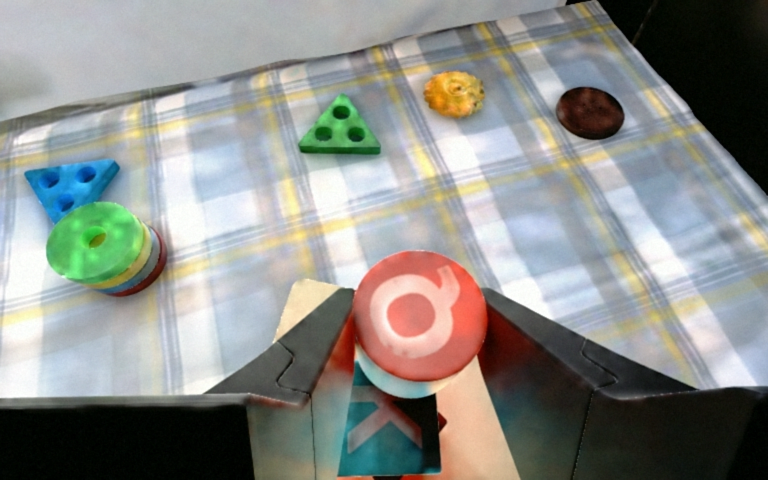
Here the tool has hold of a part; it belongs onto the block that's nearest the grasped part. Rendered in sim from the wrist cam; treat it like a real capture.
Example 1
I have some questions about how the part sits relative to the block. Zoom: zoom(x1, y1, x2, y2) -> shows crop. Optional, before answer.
zoom(250, 100, 630, 480)
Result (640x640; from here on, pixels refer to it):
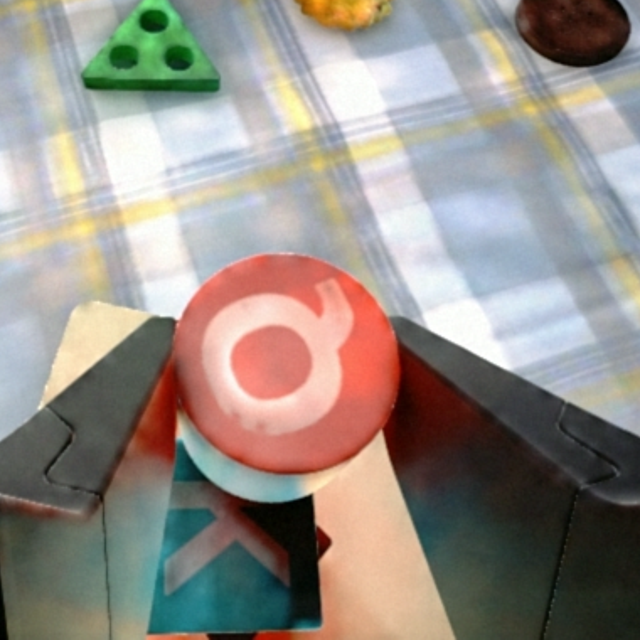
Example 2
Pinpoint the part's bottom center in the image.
[268, 406]
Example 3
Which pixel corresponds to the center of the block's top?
[226, 528]
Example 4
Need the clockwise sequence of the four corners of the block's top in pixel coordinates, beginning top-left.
[136, 436], [310, 432], [326, 631], [131, 637]
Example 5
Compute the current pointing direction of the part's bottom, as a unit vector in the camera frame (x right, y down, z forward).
[-0.04, 0.45, 0.89]
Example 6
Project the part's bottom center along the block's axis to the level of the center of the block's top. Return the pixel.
[267, 410]
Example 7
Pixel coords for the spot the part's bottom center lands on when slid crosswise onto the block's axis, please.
[226, 527]
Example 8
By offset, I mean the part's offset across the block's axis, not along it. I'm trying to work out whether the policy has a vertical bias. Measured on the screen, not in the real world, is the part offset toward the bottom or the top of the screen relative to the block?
Top
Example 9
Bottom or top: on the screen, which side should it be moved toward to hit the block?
bottom
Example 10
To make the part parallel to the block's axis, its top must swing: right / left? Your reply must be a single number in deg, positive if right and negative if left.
-1
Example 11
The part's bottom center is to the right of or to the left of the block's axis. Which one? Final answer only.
Right
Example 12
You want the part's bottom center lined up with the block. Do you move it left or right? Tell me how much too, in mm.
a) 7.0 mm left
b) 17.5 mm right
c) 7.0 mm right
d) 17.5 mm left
a
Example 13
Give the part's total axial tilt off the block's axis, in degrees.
1 deg
